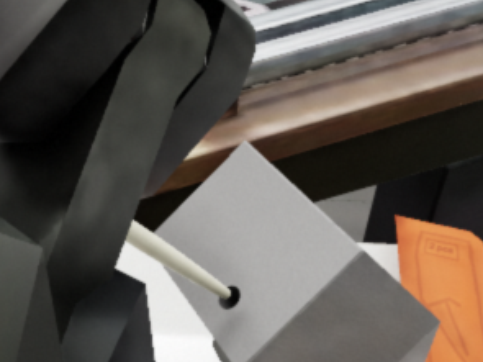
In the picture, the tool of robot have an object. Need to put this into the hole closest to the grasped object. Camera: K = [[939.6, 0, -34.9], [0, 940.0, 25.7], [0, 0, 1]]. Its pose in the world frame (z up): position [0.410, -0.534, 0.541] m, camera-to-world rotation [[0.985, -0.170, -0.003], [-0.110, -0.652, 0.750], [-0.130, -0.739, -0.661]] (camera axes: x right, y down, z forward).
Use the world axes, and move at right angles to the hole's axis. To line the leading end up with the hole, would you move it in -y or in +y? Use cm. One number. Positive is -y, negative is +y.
-0.33
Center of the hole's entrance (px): (229, 297)
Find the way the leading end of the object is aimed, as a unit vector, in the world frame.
[0.60, -0.05, -0.80]
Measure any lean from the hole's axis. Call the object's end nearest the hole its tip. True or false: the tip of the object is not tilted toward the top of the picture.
False
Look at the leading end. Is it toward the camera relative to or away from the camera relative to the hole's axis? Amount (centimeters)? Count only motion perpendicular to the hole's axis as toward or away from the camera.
0.39 cm toward
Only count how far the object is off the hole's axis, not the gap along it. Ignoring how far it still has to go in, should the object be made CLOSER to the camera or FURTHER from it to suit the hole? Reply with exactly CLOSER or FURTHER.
FURTHER
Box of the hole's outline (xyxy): [218, 285, 240, 309]
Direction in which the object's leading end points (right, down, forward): [0.70, 0.52, 0.49]
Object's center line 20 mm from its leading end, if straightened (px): (178, 255)
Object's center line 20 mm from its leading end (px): (180, 263)
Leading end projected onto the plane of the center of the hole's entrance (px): (238, 304)
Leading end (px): (227, 294)
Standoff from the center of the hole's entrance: 0.51 cm
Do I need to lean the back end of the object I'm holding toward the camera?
No.
